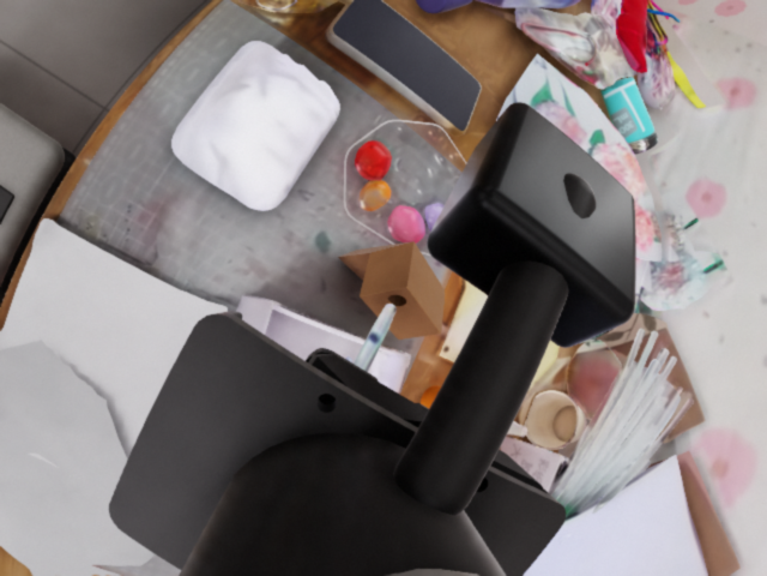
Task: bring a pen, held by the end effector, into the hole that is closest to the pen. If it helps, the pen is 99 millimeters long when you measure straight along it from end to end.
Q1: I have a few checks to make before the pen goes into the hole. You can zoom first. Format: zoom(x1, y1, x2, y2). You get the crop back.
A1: zoom(340, 250, 460, 370)
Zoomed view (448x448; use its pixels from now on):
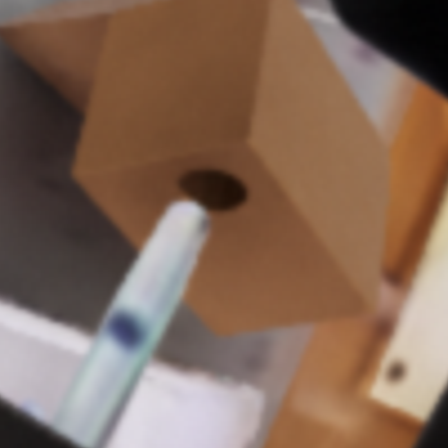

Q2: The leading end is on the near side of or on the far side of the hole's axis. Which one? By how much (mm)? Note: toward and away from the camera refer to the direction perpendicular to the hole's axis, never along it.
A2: near side, 4.3 mm

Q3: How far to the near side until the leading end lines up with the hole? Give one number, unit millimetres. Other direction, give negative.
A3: -4.3

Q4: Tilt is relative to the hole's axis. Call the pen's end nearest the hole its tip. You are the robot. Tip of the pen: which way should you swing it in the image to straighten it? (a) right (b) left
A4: b

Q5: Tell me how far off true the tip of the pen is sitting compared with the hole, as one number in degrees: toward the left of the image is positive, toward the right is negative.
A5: -13.3°

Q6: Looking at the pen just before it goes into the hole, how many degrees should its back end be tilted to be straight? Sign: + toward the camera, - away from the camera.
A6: -2.8°

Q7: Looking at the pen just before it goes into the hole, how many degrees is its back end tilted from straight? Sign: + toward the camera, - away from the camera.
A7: +2.8°

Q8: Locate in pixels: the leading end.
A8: (192, 210)

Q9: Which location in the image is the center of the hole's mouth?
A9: (211, 190)

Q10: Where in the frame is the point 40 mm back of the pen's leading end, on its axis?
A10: (84, 423)

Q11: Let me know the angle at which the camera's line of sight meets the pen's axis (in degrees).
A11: 54.0 degrees

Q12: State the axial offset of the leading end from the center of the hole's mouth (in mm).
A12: 7.3 mm

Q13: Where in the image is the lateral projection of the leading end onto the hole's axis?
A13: (204, 229)

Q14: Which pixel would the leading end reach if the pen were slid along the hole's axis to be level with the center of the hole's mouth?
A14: (199, 171)
